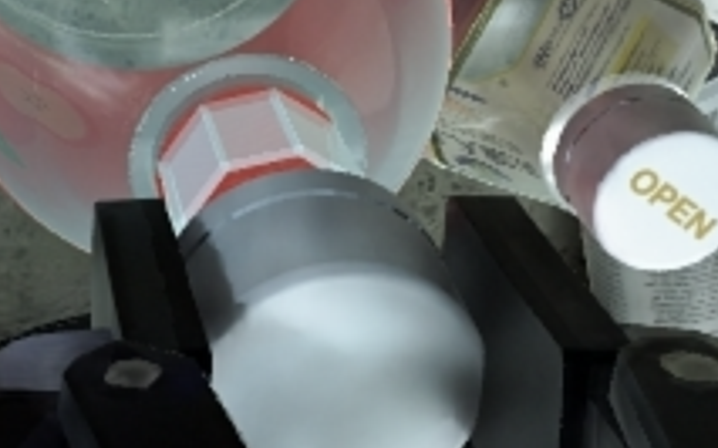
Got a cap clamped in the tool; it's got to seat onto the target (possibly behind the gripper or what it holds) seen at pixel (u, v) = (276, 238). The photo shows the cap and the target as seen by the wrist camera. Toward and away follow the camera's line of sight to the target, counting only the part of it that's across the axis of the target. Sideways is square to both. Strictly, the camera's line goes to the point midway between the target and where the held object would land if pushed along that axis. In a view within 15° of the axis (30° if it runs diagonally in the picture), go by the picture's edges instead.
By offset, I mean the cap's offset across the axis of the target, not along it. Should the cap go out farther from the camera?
Yes
